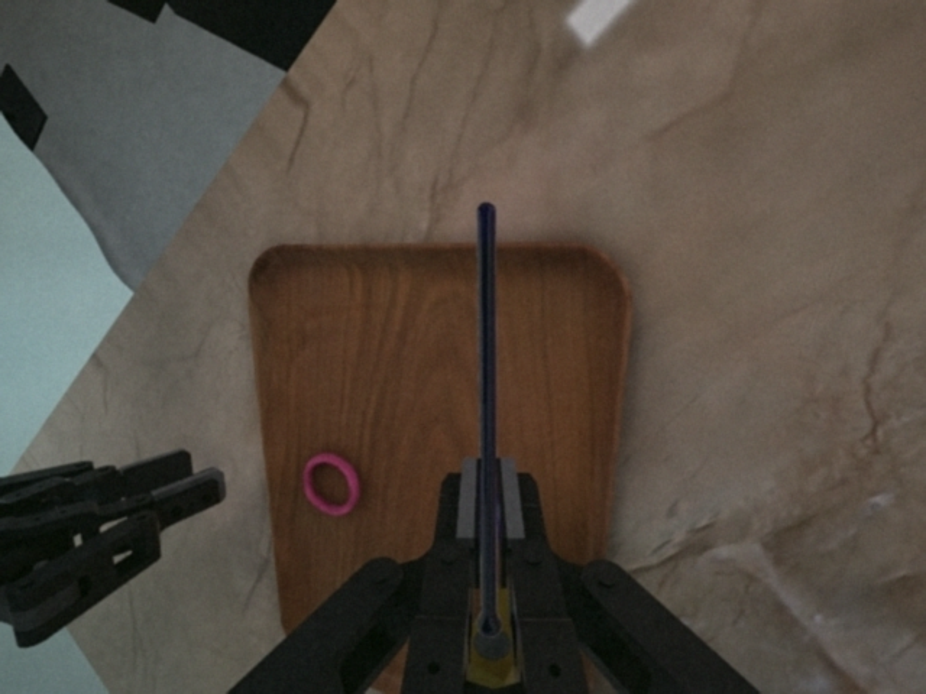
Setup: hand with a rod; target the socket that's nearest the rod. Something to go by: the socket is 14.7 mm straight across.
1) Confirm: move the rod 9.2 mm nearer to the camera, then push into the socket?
Not yet. That move goes the wrong way. Swing the rod's rear end 2° to the right, pivoting on its leading end. Shift the rod 9.2 mm further from the camera. Then push it straight in.
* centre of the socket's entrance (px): (492, 643)
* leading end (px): (489, 632)
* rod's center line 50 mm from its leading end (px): (488, 518)
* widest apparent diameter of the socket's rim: 35 px
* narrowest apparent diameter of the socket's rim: 30 px
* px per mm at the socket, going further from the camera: 2.1
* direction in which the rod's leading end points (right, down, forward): [0.02, 0.98, 0.21]
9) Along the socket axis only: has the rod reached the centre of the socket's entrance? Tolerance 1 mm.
no
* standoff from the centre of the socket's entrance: 14.8 mm
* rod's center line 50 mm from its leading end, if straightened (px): (493, 519)
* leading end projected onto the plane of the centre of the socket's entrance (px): (488, 662)
